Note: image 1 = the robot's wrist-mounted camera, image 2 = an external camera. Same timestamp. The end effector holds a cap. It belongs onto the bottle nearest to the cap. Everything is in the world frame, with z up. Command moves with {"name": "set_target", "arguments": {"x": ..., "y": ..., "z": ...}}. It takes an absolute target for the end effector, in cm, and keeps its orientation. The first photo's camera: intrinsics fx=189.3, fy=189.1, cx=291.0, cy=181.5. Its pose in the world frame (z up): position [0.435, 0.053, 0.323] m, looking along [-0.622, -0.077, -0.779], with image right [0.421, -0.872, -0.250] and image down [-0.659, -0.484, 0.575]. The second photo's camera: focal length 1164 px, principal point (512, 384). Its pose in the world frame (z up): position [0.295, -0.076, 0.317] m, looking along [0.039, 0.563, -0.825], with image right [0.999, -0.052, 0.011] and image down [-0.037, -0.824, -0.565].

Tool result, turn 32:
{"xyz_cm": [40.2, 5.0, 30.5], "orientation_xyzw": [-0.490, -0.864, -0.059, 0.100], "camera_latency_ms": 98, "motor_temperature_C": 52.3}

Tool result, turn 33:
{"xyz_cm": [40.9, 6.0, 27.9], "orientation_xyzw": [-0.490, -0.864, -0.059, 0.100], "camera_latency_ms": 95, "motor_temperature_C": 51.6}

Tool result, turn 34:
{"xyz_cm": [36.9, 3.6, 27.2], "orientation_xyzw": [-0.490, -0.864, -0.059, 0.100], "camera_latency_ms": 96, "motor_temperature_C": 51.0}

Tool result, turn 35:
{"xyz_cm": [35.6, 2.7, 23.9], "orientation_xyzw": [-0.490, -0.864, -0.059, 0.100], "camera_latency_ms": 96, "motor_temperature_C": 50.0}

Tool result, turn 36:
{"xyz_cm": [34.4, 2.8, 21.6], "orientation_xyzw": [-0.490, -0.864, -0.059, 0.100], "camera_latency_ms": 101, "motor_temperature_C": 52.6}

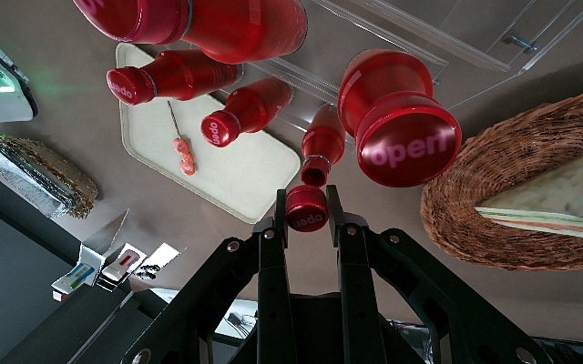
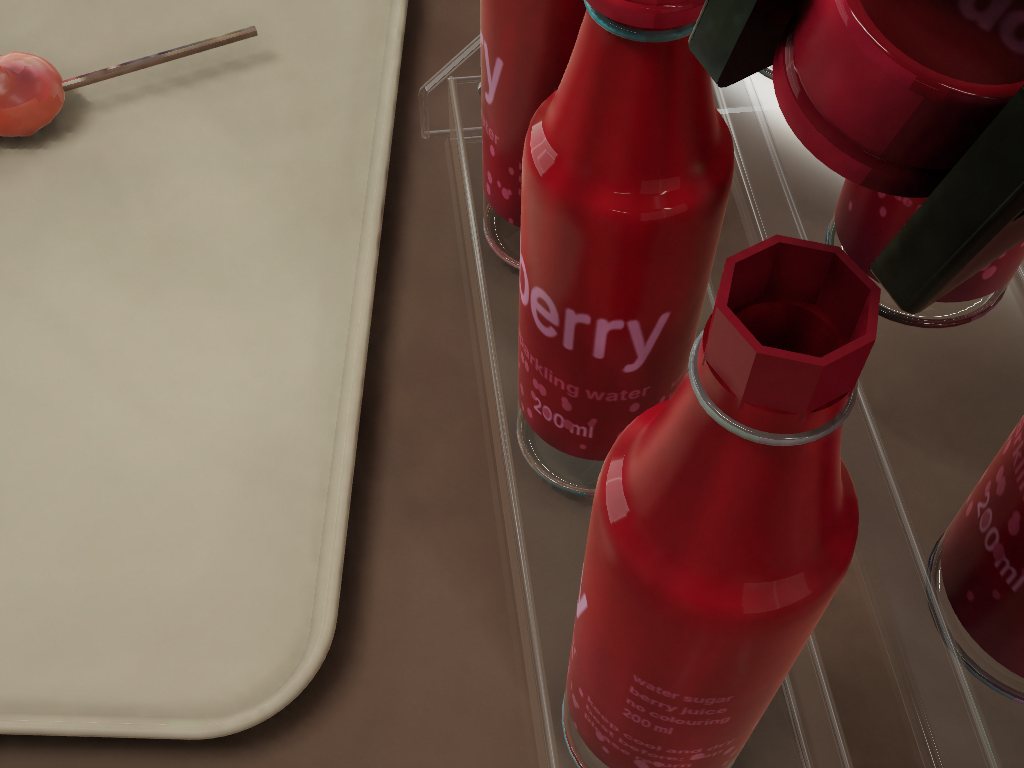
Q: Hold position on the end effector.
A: {"name": "set_target", "arguments": {"x": 34.4, "y": 2.8, "z": 21.6}}
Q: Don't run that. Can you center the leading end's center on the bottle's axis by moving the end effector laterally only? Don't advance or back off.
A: {"name": "set_target", "arguments": {"x": 34.0, "y": 2.6, "z": 21.6}}
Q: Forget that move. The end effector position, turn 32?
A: [40.2, 5.0, 30.5]
